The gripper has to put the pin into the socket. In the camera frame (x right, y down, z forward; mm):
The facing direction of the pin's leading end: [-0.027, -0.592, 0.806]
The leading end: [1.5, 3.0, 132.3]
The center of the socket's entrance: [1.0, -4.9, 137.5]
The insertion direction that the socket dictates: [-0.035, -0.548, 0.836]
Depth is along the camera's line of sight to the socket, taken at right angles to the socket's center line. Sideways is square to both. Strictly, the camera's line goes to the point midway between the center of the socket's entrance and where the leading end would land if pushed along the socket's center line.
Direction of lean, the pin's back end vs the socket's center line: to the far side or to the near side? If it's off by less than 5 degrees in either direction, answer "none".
none
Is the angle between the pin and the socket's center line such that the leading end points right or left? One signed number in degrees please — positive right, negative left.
+1
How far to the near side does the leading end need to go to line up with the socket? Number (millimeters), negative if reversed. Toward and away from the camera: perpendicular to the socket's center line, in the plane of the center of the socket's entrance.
+4
